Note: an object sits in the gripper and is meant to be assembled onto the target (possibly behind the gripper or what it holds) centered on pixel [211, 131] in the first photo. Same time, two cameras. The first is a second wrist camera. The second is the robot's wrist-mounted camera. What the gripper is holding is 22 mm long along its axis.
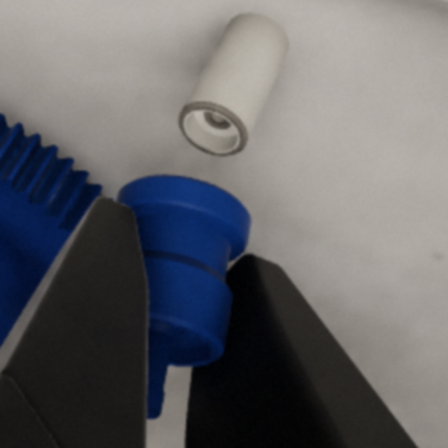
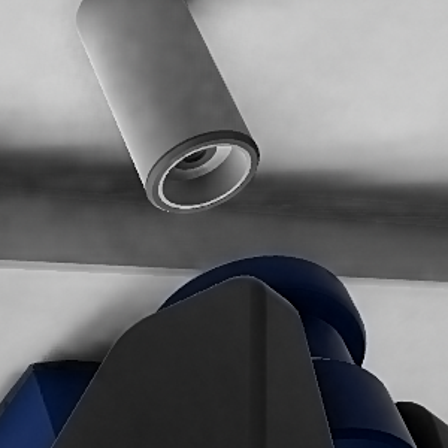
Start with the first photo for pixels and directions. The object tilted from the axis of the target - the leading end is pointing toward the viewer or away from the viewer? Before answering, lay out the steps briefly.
If it were straight, the object would be seen about 54° from end-on
It's seen about 63° from end-on
Its rear end leans 63 - 54 = 9° away from the viewer, so its leading end points toward the viewer
So: toward
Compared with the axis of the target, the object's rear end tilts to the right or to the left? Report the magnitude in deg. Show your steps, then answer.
Leading end at x=184, y=207
10 mm back along its center line: x=166, y=294
If it were straight, that would be at x=148, y=281
The difference has a component of 21.8 px to the right
At about 10.01 px/mm, that's 21.8 / 10.01 = 2.2 mm
Its rear end leans asin(2.2 / 10) = 13° that way, so its leading end points to the left
So: right, 13°
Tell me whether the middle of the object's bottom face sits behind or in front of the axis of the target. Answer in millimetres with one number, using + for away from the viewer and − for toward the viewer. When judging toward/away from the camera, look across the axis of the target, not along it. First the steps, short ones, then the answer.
The first photo: leading end at x=184, y=207, target at x=211, y=131
The second photo: leading end at x=244, y=336, target at x=204, y=177
Let g be the gap along the axis, d the offset away from the first photo's camera, and s the offset to the right in the first photo
s ≈ 1.0 mm
In the first photo it looks 8.5 mm out along the axis: 0.76 g + 0.65 d = 8.5
In the second photo it looks 10.5 mm out along the axis: 0.83 g - 0.32 d - 0.47 s = 10.5
Solving: g = 12.6 mm, d = -1.6 mm
So: -1.6
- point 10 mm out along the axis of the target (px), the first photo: x=180, y=194
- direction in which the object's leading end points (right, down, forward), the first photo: [0.20, -0.83, 0.52]
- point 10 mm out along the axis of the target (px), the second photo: x=257, y=291
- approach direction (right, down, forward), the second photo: [-0.30, -0.74, 0.60]
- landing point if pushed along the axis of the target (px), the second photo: x=179, y=190
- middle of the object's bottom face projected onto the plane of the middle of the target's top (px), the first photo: x=223, y=126
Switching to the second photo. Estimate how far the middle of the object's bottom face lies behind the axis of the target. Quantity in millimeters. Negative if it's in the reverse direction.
0.2
